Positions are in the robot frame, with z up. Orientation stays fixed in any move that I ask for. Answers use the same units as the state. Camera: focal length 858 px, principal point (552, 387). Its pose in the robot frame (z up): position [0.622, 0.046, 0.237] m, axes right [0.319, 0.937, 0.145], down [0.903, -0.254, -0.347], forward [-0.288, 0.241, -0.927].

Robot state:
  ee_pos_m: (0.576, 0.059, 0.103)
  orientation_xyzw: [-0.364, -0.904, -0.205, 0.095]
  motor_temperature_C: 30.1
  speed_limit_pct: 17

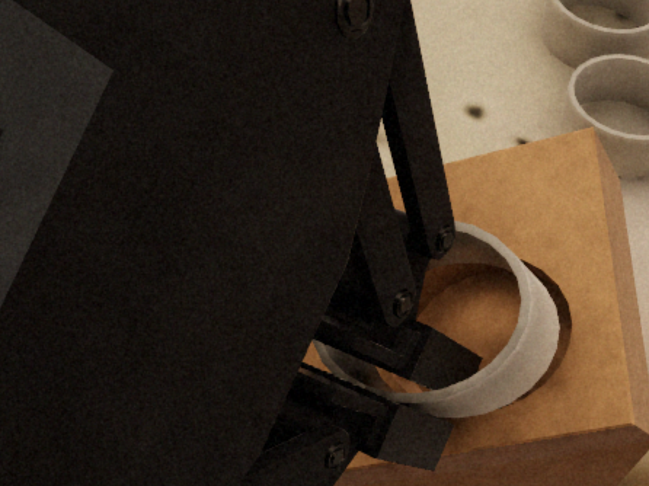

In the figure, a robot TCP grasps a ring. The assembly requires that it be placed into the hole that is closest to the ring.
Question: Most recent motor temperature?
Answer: 30.1 C
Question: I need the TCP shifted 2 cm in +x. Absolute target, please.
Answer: (0.596, 0.059, 0.103)
